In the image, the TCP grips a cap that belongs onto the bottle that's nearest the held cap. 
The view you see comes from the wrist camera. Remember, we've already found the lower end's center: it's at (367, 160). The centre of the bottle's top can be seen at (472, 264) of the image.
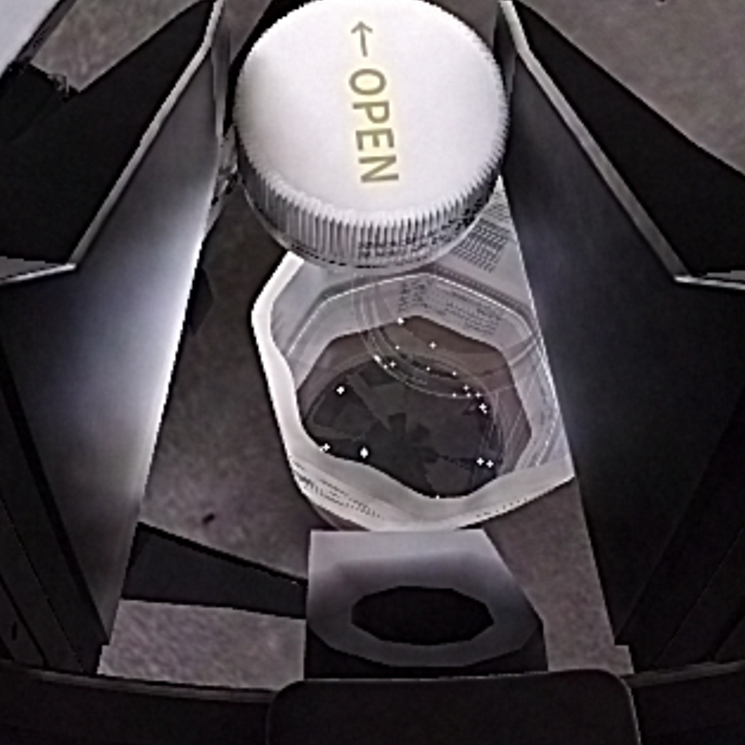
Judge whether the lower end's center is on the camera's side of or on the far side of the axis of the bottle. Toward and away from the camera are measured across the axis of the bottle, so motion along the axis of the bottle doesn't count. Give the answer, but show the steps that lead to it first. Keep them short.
Lower end at (367, 160), bottle at (472, 264)
Gap along the axis ≈ 17.3 mm
Pushed straight on, it lands at (365, 210)
Its miss has a component of 36.9 px away from the camera
Scale that way ≈ 7.01 px/mm
Offset = 36.9 / 7.01 = 5.3 mm
=> Far side
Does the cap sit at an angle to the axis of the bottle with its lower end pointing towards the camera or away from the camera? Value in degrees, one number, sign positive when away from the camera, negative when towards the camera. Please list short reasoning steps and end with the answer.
If it were straight, the cap would be seen about 23° from end-on
It's seen about 26° from end-on
Its top leans 26 - 23 = 3° away from the camera, so its lower end points towards the camera
=> -3
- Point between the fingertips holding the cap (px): (368, 31)
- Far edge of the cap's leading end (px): (389, 57)
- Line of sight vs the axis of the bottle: 18°
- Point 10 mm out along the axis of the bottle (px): (480, 240)
